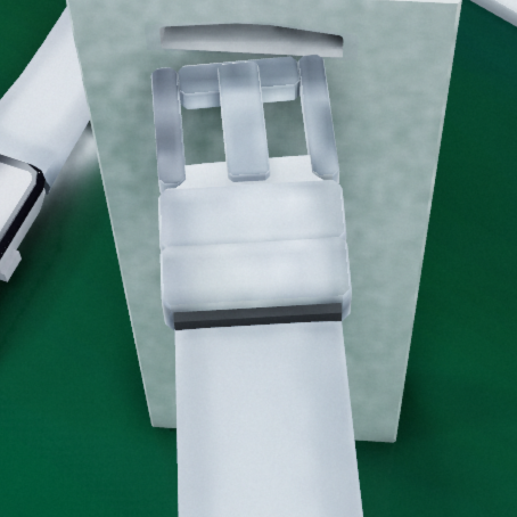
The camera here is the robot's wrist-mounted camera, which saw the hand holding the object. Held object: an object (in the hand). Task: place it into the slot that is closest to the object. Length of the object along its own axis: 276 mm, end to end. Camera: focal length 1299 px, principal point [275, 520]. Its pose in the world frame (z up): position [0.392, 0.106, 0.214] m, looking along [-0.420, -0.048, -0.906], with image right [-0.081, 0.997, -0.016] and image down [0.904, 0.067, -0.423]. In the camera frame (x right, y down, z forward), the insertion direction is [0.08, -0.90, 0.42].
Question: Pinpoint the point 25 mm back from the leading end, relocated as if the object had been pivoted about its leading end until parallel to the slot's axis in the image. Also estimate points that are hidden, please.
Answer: [218, 233]
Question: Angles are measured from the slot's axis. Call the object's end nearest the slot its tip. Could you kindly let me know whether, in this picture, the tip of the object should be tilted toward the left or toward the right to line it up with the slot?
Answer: The tip should be tilted toward the right.
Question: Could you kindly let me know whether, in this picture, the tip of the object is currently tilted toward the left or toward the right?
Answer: The tip is tilted toward the left.
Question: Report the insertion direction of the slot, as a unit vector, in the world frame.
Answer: [-1.00, 0.00, 0.00]
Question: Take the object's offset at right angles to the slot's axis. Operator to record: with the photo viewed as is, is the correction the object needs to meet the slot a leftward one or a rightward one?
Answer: Rightward
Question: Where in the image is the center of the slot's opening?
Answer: [251, 38]
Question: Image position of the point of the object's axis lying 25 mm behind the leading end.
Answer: [247, 236]
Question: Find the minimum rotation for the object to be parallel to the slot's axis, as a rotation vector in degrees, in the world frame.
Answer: [0, -1, -7]
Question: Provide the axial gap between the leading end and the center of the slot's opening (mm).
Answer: 3.8
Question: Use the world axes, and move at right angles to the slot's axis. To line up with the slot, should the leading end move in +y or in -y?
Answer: +y
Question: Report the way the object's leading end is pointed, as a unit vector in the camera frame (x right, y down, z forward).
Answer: [-0.05, -0.91, 0.40]
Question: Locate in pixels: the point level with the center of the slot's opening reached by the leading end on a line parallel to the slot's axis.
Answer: [242, 38]
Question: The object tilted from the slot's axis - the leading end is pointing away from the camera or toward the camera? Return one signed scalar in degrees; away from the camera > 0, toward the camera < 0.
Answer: -0.2
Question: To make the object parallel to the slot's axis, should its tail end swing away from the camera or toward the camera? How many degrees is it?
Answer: 0.2° toward
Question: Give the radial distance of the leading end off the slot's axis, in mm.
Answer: 1.1
